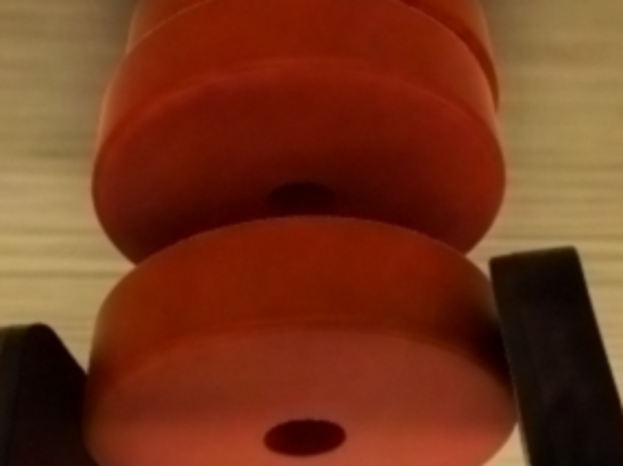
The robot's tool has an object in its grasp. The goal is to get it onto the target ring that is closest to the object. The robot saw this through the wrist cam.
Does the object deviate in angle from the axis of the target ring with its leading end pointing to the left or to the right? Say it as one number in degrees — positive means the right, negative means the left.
-1
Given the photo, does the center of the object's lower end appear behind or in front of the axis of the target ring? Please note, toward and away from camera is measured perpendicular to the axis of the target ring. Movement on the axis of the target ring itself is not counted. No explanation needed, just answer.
behind
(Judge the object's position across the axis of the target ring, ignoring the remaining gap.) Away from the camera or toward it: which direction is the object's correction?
Toward the camera.
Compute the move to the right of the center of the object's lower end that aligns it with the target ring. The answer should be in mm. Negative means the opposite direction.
0.3
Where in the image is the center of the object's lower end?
(301, 331)
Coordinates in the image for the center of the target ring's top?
(301, 206)
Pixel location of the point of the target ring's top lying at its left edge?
(90, 212)
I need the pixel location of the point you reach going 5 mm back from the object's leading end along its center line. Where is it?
(302, 384)
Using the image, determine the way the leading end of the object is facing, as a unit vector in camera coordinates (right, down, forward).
[-0.06, -0.69, 0.72]
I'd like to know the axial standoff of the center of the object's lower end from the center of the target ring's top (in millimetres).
6.8 mm
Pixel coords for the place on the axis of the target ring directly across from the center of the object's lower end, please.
(303, 273)
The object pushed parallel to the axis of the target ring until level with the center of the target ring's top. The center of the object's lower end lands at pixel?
(299, 266)
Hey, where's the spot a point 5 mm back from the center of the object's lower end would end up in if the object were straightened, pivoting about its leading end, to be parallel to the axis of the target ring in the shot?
(301, 384)
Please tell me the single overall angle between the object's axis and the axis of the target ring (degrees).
1°
